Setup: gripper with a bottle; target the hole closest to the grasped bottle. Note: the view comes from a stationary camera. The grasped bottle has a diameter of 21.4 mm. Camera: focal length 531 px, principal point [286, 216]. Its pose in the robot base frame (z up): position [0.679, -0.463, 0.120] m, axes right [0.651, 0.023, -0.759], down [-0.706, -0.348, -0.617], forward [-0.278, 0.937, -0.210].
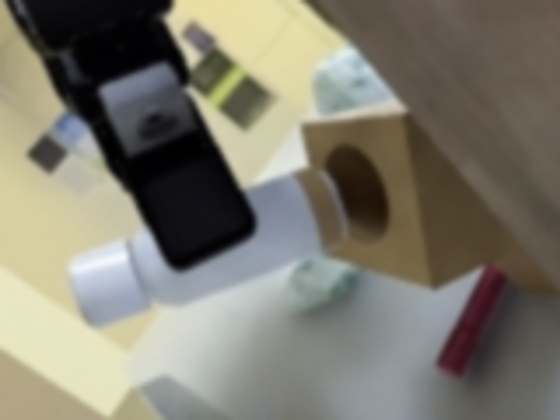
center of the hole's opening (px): [354, 195]
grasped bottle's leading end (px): [331, 204]
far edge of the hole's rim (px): [328, 204]
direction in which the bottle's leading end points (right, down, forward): [0.93, -0.33, 0.18]
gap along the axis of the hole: 7.0 mm
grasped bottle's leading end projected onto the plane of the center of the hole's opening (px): [353, 196]
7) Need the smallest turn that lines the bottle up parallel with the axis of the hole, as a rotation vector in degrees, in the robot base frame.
[7, 5, 13]
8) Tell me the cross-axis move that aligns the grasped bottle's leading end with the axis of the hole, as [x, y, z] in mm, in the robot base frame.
[0.2, -0.1, 0.1]
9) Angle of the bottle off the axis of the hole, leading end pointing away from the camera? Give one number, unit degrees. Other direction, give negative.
-15.4
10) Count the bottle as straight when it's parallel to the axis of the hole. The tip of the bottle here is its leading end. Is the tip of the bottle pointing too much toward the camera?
Yes
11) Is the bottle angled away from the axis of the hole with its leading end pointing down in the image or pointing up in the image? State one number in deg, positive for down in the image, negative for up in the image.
-0.5
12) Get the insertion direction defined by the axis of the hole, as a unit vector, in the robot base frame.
[0.64, 0.53, -0.55]
